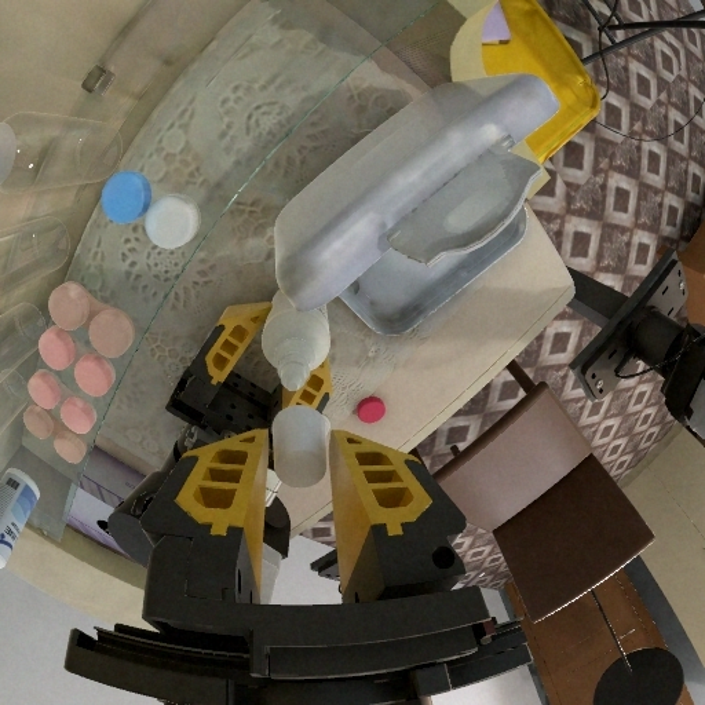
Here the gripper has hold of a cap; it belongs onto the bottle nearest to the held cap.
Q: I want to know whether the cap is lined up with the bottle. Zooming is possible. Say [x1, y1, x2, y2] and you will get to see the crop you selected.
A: [220, 330, 380, 490]
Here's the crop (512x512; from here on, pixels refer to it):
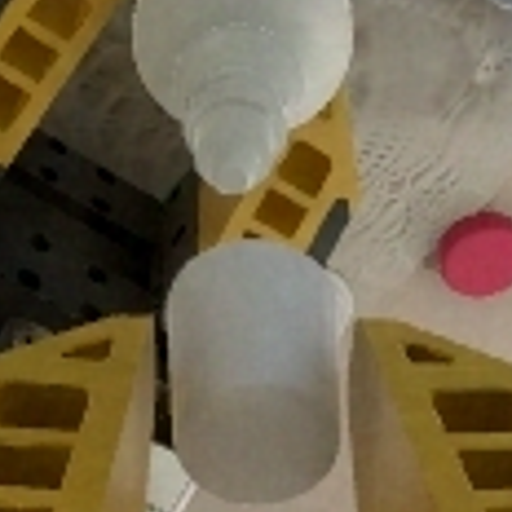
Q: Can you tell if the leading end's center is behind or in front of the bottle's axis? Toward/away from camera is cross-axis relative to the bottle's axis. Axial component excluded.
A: behind
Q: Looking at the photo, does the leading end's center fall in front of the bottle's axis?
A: no
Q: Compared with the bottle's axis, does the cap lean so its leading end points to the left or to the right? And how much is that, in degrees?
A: 1 deg left
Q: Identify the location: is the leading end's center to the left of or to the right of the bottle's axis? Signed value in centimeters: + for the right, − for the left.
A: 0.36
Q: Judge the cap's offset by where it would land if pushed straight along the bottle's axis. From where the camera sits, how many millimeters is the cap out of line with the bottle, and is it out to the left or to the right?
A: 3.6 mm, to the right
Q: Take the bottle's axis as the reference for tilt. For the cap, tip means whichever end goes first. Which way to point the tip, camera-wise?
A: Toward the camera.
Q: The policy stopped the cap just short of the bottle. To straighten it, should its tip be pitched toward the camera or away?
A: Its tip should be pitched toward the camera.
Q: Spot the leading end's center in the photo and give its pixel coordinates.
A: [253, 313]
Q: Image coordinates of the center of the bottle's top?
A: [232, 180]
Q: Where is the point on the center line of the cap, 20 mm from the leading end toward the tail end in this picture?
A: [255, 398]
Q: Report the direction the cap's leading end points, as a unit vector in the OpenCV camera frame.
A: [-0.15, -0.35, 0.92]
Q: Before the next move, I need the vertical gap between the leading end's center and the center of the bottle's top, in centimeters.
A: 2.68
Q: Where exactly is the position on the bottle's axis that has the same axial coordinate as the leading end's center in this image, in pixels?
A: [228, 287]
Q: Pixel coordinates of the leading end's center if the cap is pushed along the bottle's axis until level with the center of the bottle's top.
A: [253, 204]
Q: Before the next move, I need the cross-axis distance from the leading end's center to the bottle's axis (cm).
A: 0.58
